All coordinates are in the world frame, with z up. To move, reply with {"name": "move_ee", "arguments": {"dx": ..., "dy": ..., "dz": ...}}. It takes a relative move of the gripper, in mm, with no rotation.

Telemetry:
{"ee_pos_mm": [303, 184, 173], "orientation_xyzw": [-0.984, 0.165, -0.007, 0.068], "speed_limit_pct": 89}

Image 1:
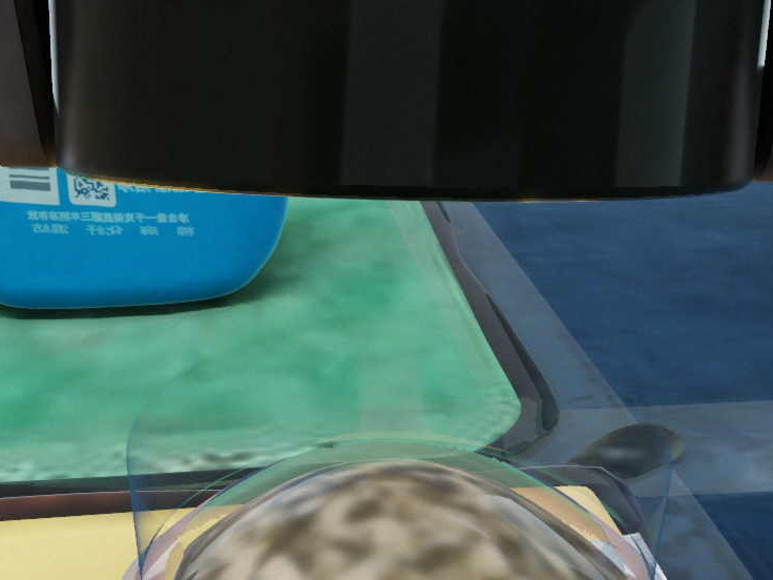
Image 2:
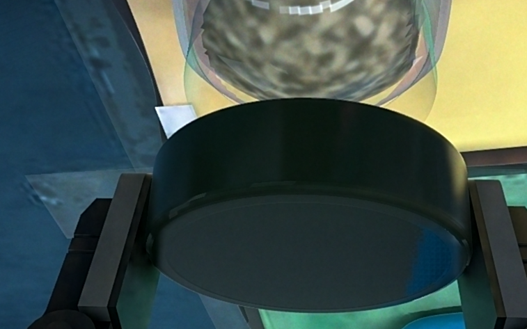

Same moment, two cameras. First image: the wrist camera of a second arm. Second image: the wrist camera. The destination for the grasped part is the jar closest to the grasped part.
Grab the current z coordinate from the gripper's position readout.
173 mm
